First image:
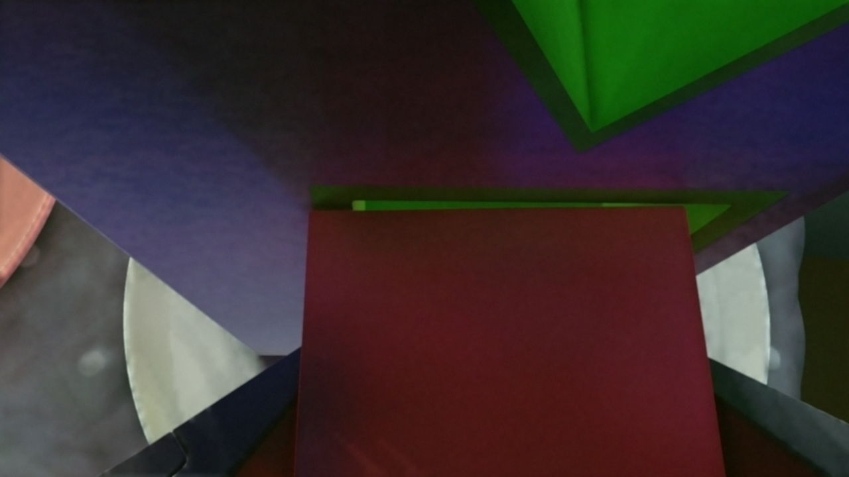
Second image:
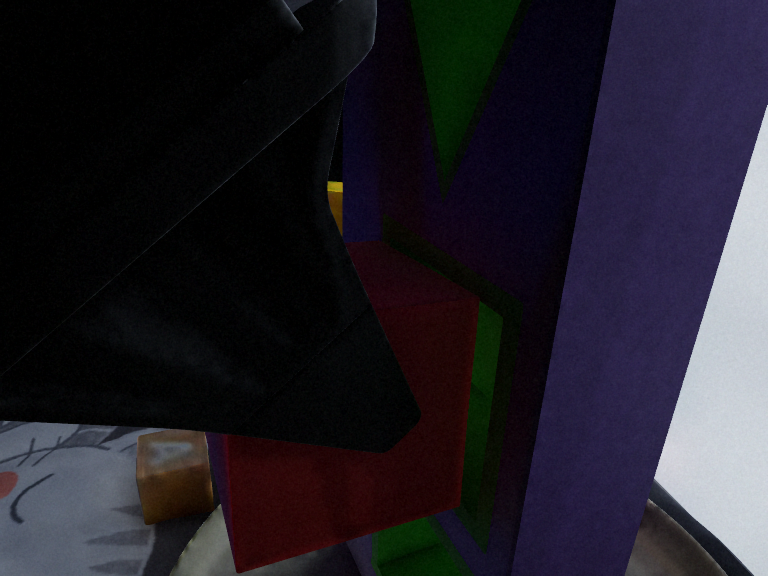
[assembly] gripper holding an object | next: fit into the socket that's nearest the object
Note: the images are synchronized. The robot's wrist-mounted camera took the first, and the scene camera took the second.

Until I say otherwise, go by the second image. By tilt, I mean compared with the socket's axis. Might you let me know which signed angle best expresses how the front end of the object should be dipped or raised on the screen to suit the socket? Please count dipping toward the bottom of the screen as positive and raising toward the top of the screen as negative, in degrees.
-1.9°
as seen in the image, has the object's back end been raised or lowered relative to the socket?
it's been raised.
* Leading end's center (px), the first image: (484, 263)
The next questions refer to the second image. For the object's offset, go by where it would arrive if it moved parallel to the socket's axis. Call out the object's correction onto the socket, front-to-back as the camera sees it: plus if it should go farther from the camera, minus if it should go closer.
-3.6 mm
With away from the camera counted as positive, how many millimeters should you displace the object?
-3.6 mm
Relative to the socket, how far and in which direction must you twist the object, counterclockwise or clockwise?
Twist it 4.7° clockwise.
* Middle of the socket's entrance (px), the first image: (510, 256)
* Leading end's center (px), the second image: (417, 360)
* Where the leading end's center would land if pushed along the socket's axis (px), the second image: (421, 359)
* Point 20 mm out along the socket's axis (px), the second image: (353, 384)
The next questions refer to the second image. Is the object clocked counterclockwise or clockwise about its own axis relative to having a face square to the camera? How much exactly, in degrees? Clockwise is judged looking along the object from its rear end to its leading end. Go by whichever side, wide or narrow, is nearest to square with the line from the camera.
29.1° clockwise
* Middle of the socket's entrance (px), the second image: (429, 368)
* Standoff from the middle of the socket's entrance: 1.2 mm
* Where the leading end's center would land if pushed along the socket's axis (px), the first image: (484, 256)
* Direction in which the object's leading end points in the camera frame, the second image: [0.91, -0.10, 0.40]
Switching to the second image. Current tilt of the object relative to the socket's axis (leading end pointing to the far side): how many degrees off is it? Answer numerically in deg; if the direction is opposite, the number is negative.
0.8
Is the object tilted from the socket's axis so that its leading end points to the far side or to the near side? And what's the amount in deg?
0.8° to the far side
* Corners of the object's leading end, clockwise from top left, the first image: (307, 208), (687, 203), (601, 299), (354, 302)
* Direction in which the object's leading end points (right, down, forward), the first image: [0.00, -0.94, 0.33]
